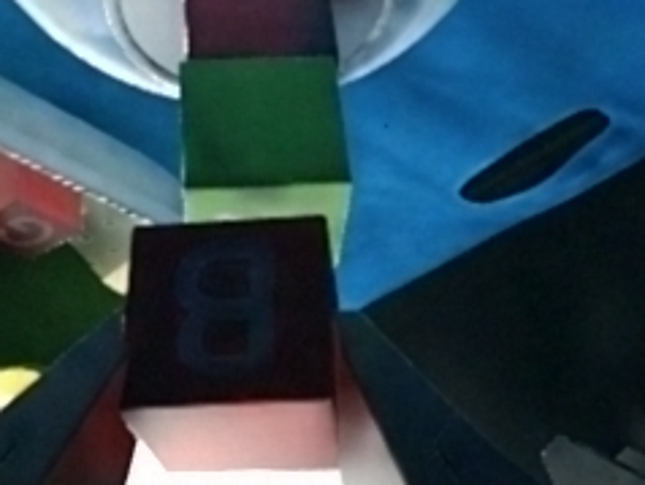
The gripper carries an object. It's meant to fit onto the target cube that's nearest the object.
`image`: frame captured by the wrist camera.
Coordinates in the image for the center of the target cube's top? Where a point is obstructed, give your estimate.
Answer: (266, 234)
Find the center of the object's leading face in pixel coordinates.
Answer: (243, 268)
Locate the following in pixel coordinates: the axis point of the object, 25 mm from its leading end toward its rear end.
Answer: (239, 412)
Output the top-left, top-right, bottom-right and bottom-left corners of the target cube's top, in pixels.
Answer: (181, 191), (353, 183), (337, 269), (190, 278)
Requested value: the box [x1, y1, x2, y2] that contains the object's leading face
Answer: [130, 211, 340, 315]
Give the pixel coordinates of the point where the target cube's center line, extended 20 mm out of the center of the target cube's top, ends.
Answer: (275, 331)
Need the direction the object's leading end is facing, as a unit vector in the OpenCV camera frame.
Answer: [0.00, -0.89, 0.46]
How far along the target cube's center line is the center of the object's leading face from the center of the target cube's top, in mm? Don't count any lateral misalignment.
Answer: 16.1 mm
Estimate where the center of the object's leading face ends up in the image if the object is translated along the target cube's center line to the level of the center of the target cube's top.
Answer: (237, 186)
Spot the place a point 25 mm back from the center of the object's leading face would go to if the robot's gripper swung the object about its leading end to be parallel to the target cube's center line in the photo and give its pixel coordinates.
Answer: (254, 413)
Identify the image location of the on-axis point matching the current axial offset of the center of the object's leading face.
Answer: (273, 311)
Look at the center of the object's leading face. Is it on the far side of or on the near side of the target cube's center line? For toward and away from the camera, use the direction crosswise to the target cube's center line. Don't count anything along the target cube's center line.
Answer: near side
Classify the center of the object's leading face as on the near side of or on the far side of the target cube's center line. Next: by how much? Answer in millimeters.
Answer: near side, 16.0 mm
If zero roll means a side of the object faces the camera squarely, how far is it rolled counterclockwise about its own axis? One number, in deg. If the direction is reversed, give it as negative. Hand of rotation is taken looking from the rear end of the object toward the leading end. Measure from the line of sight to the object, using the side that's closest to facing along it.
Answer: 10
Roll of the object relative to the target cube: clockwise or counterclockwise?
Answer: counterclockwise
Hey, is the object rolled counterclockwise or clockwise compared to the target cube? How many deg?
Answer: counterclockwise, 9°
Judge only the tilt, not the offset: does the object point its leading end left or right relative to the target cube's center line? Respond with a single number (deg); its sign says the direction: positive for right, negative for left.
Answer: 5
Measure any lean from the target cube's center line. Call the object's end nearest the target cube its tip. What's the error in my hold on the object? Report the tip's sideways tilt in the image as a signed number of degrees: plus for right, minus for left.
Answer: 5°
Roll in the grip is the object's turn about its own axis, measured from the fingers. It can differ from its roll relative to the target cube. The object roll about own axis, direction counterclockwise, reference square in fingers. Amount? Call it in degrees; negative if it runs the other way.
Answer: 8
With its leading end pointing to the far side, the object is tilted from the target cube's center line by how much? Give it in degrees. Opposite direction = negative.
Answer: 1
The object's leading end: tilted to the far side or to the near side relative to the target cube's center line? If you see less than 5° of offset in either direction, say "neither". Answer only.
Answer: neither
